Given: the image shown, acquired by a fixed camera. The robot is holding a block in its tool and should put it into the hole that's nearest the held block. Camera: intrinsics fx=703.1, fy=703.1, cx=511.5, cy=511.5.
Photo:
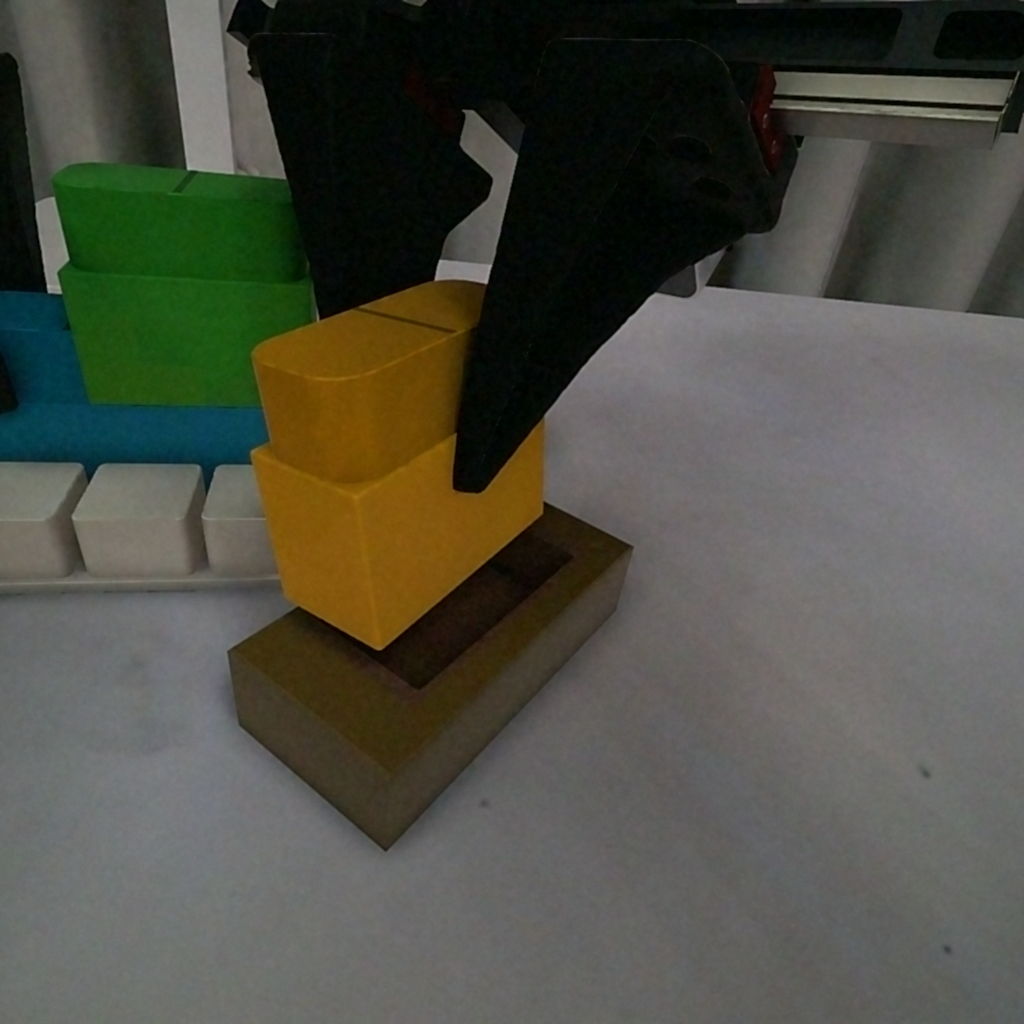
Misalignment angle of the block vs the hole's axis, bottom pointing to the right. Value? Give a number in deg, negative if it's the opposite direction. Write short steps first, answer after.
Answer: Bottom at [424, 552]
50 mm back along its center line: [406, 355]
If it were straight, that would be at [437, 359]
The difference has a component of 31.6 px to the left
At about 4.99 px/mm, that's 31.6 / 4.99 = 6.3 mm
Its tail end leans asin(6.3 / 50) = 7° that way, so its bottom points to the right
Answer: +7
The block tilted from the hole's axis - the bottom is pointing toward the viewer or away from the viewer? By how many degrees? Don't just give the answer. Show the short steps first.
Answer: Bottom at [424, 552]
50 mm back along its center line: [406, 355]
If it were straight, that would be at [437, 359]
The difference has a component of 2.9 px away from the viewer
At about 2.02 px/mm, that's 2.9 / 2.02 = 1.4 mm
Its tail end leans asin(1.4 / 50) = 2° that way, so its bottom points toward the viewer
Answer: 2° toward
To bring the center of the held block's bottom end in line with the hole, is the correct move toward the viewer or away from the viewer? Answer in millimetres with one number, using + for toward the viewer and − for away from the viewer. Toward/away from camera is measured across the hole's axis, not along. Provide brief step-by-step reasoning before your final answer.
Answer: Bottom at [424, 552], hole at [457, 585]
Gap along the axis ≈ 10.8 mm
Pushed straight in, it lands at [422, 585]
Its miss has a component of 2.9 px toward the viewer
Scale that way ≈ 2.64 px/mm
Offset = 2.9 / 2.64 = 1.1 mm
Answer: -1.1
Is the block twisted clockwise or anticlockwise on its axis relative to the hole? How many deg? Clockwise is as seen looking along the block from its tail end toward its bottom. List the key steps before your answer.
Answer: Across its bottom, its midline runs from [380, 532] to [472, 574]
Matched to the hole, that would run from [381, 531] to [472, 574]
So it's rolled about 1° anticlockwise
Answer: 1° anticlockwise
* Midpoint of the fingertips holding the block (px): [404, 469]
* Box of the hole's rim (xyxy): [317, 508, 574, 691]
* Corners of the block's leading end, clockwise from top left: [283, 598], [456, 480], [544, 513], [379, 652]
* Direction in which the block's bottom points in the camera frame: [0.01, 0.83, 0.56]
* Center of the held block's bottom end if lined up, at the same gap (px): [461, 552]
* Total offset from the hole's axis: 8.9 mm
